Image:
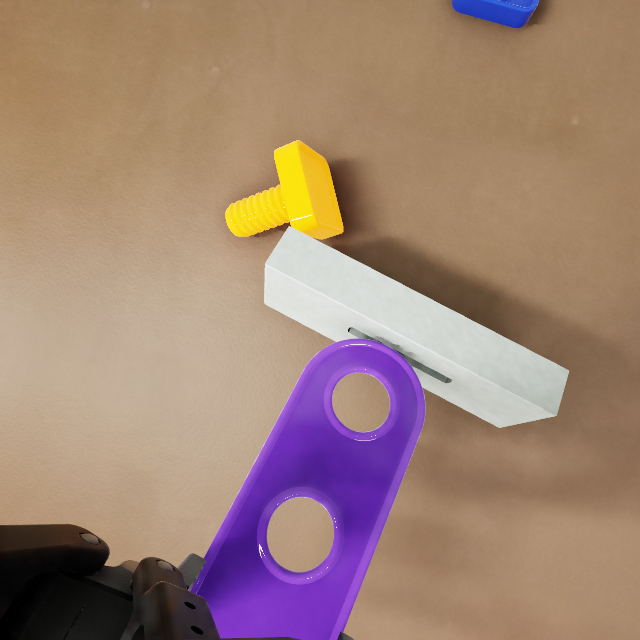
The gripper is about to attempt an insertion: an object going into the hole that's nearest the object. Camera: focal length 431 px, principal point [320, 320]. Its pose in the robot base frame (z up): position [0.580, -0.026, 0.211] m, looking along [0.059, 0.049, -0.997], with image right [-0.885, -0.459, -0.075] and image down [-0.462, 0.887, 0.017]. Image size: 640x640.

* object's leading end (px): [387, 346]
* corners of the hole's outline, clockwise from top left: [349, 325], [454, 380], [446, 384], [346, 331]
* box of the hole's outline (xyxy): [346, 325, 454, 384]
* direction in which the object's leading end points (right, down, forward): [0.45, -0.81, 0.37]
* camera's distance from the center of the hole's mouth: 19.3 cm
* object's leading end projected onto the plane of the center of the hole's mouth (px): [389, 341]
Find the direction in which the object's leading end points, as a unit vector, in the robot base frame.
[0.00, -0.91, -0.42]
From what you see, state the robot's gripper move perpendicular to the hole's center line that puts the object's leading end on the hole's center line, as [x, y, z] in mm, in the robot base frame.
[-7.5, 3.9, -8.7]
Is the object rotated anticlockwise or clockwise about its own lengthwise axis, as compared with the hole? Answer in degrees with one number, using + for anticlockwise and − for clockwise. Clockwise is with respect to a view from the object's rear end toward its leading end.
0
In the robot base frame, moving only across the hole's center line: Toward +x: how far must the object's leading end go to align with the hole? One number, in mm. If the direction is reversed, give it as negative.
-7.5
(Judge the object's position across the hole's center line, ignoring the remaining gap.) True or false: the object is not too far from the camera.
True
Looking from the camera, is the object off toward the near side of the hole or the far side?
Near side
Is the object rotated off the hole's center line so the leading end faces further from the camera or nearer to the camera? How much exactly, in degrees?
1° further
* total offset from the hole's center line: 12.1 mm
